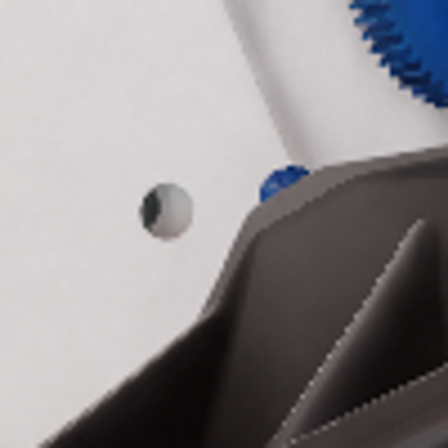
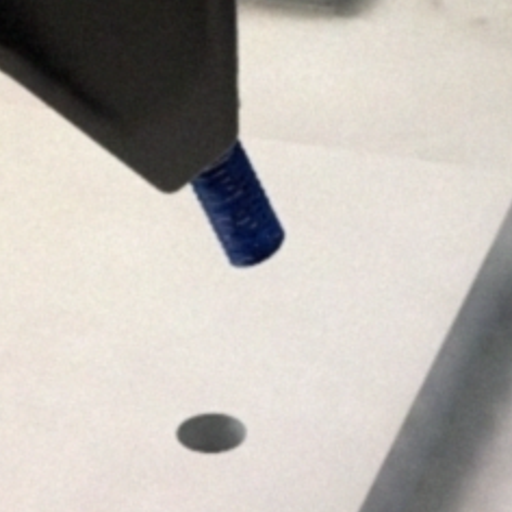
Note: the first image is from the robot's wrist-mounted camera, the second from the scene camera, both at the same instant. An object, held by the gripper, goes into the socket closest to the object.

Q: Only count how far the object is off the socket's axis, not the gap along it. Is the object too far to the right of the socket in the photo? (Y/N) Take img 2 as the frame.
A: Y

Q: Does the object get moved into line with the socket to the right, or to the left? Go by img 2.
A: left

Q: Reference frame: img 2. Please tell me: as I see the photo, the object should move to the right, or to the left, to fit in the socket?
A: To the left

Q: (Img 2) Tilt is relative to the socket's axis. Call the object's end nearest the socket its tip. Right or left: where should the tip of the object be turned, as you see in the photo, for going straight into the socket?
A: left

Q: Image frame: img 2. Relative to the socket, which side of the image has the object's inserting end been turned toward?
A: Right
